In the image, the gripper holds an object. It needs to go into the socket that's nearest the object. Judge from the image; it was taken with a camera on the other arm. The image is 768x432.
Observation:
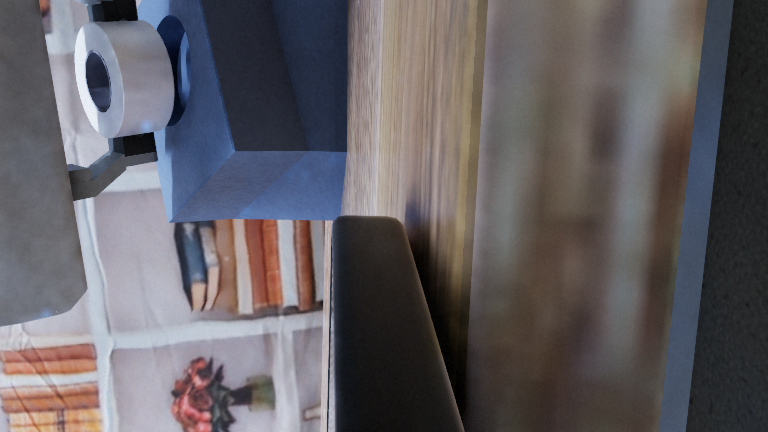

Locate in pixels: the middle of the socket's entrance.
(169, 71)
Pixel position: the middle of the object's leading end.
(148, 76)
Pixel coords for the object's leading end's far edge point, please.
(125, 75)
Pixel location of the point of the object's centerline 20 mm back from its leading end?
(107, 80)
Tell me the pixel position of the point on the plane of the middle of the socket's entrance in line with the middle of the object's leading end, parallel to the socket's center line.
(169, 77)
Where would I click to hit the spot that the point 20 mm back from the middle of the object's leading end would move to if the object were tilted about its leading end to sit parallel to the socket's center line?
(105, 74)
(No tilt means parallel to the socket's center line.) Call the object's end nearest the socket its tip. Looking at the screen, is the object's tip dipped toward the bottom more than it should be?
No
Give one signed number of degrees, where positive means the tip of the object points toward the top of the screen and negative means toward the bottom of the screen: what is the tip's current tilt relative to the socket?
8.2
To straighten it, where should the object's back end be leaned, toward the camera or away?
It should be leaned away from the camera.
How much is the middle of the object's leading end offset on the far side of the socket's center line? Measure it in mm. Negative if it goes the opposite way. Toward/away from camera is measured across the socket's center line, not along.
-1
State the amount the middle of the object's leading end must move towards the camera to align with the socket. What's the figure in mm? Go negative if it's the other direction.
-1
